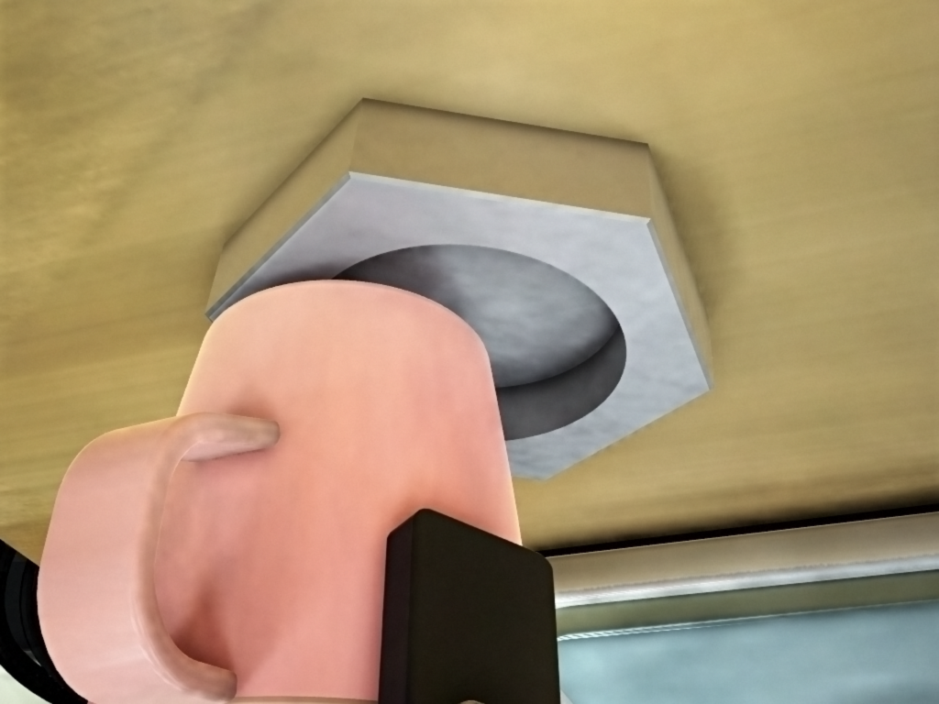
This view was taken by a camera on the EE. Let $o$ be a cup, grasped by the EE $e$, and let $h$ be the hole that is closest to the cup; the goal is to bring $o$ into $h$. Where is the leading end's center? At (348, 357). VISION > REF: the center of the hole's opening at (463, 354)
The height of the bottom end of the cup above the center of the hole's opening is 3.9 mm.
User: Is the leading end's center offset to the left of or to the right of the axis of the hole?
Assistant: left

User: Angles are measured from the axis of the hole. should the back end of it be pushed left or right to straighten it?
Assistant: left

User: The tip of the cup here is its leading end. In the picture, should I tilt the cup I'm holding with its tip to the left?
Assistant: No

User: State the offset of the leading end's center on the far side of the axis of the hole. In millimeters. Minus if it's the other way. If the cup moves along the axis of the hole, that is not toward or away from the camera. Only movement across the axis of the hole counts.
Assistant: -0.2

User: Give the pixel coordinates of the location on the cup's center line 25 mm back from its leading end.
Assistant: (337, 493)

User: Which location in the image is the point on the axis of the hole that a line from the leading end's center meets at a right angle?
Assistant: (461, 372)

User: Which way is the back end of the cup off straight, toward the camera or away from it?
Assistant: Away from the camera, by 4°.

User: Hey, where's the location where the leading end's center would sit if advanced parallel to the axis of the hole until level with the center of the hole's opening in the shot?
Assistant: (351, 339)

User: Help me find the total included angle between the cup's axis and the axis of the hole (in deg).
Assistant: 6 degrees
